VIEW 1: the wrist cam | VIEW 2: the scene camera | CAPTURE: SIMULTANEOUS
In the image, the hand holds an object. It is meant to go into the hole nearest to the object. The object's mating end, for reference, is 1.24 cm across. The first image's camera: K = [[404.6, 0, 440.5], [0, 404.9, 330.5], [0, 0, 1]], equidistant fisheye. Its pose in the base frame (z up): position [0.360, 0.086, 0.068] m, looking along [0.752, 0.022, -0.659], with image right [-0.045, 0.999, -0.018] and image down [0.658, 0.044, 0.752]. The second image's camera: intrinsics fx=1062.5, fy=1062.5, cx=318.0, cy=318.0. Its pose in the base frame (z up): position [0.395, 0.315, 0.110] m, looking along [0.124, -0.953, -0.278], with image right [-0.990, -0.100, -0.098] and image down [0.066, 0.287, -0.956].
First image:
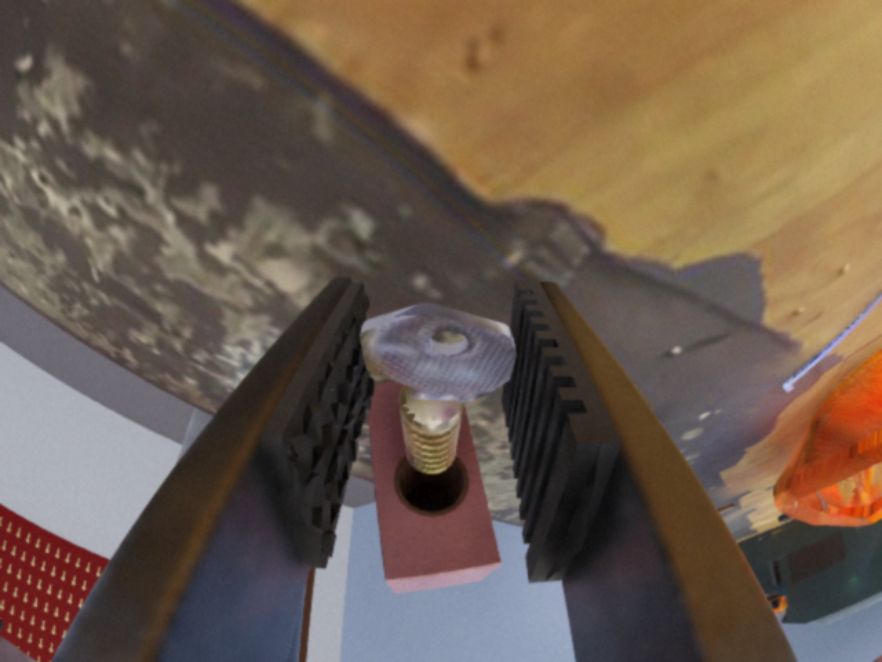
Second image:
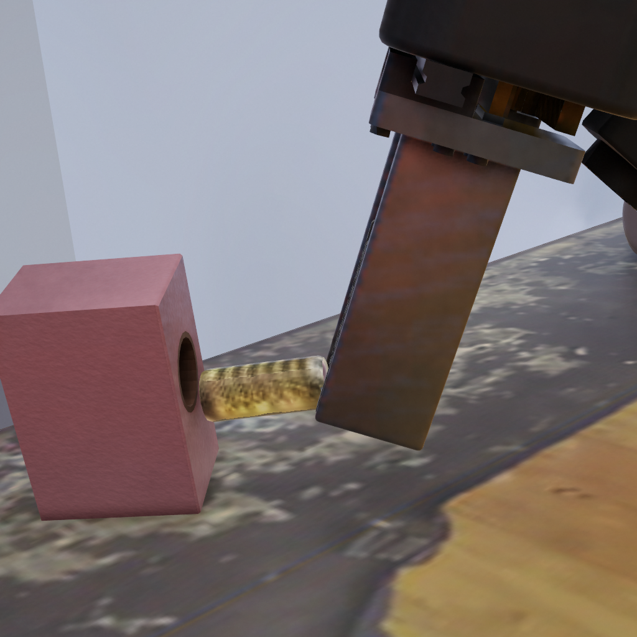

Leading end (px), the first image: (430, 452)
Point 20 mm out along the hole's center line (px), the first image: (433, 447)
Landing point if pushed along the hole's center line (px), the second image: (192, 397)
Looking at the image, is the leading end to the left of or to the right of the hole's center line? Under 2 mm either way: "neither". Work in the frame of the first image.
neither
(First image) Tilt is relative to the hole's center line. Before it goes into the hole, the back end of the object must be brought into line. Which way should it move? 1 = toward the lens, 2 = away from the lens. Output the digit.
2
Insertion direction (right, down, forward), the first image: [-0.05, 0.66, 0.75]
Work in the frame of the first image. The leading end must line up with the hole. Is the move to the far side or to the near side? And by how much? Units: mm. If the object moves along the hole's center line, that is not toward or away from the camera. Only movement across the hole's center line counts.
6.4 mm to the near side
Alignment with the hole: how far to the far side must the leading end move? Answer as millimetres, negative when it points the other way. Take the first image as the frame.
-6.4
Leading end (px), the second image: (203, 396)
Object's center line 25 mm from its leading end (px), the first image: (431, 407)
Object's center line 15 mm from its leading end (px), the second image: (266, 388)
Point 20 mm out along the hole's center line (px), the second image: (273, 366)
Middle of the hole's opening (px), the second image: (188, 371)
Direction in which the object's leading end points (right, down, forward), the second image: [-0.98, 0.13, 0.12]
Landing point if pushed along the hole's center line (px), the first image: (430, 457)
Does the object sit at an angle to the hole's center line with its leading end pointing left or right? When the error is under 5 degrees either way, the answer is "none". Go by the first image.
none
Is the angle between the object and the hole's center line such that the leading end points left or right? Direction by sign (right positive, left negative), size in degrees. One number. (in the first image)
1.1
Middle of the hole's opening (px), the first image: (431, 480)
